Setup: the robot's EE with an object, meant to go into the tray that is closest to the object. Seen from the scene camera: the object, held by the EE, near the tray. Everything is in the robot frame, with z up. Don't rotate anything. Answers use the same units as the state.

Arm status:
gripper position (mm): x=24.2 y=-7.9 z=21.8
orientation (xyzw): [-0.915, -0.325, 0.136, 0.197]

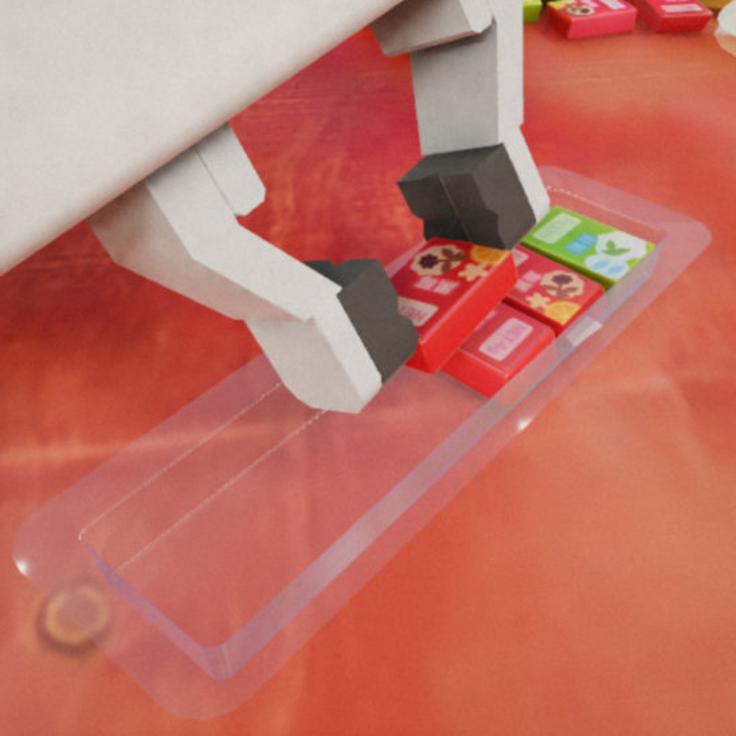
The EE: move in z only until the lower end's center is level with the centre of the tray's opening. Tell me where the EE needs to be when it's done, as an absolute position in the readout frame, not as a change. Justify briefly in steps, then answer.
Now at x=24.2 y=-7.9 z=21.8
Move by x=0.0 y=0.0 z=-9.0
x: 24.2 + 0.0 = 24.2
y: -7.9 + 0.0 = -7.9
z: 21.8 - 9.0 = 12.8
Answer: x=24.2 y=-7.9 z=12.8
